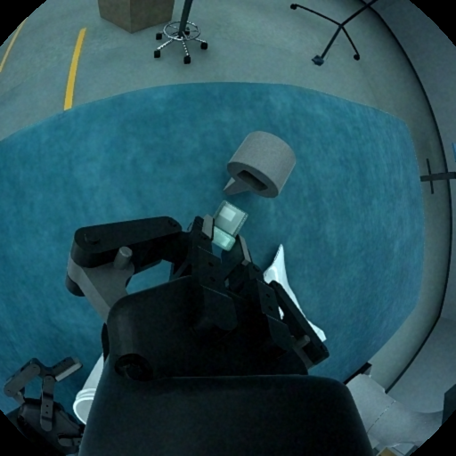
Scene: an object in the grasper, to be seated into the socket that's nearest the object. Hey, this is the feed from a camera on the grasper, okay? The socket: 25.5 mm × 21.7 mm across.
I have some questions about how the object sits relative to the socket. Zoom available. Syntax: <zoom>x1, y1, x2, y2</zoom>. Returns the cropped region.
<zoom>160, 150, 280, 270</zoom>
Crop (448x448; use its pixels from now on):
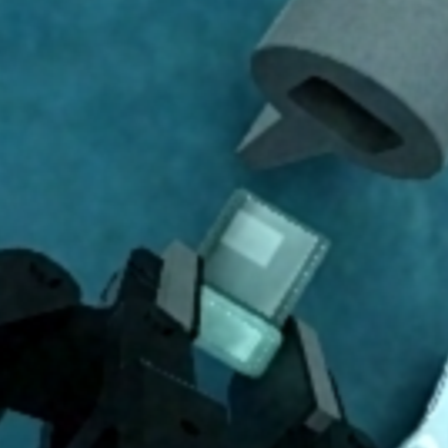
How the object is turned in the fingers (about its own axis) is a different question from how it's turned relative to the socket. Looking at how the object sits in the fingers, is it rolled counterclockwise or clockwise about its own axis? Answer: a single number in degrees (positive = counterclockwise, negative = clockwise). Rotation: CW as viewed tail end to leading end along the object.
16
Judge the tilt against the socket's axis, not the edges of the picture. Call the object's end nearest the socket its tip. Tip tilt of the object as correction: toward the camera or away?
As correction, the tip should be tilted 5° away from the camera.
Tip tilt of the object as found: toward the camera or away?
As found, the tip is tilted 5° toward the camera.
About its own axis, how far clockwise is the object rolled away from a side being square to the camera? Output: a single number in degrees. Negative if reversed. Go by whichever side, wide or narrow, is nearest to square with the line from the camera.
-1
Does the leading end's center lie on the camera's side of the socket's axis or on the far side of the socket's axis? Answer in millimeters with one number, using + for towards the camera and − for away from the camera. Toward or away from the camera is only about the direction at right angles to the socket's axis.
3
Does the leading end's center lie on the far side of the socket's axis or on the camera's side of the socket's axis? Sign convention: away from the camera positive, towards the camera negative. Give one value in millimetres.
-3
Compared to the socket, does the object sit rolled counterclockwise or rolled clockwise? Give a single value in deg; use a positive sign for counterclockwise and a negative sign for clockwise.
15
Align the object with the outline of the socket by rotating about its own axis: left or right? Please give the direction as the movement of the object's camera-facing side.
right
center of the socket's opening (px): (344, 117)
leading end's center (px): (282, 218)
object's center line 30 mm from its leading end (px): (209, 339)
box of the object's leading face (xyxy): [237, 183, 334, 249]
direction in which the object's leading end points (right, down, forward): [0.51, -0.86, 0.05]
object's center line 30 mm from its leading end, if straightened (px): (208, 339)
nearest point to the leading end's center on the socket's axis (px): (280, 220)
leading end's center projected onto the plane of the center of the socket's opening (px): (347, 114)
